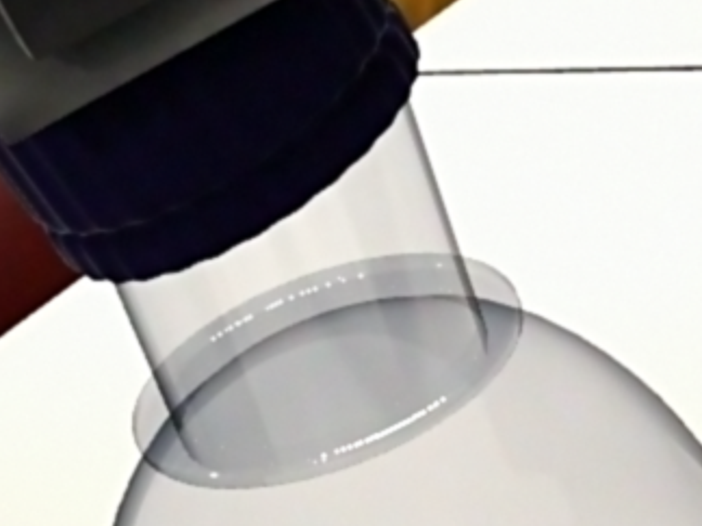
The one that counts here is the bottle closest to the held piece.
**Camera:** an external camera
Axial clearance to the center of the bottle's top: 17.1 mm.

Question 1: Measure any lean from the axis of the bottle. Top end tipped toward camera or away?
toward
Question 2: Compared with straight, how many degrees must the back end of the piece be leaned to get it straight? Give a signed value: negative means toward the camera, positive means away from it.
+3°
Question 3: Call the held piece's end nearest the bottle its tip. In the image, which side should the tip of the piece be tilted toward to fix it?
Left
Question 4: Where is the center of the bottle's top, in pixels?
(323, 353)
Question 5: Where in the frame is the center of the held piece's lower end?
(245, 152)
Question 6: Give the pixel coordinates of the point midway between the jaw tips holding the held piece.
(100, 3)
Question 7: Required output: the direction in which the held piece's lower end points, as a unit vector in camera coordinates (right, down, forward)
[0.46, 0.75, 0.48]
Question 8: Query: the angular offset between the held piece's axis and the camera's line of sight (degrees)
69°
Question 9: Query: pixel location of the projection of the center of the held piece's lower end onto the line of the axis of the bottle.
(247, 155)
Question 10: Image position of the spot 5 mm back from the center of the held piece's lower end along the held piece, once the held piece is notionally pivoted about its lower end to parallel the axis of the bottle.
(221, 90)
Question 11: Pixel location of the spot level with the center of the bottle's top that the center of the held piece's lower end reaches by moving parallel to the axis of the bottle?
(321, 349)
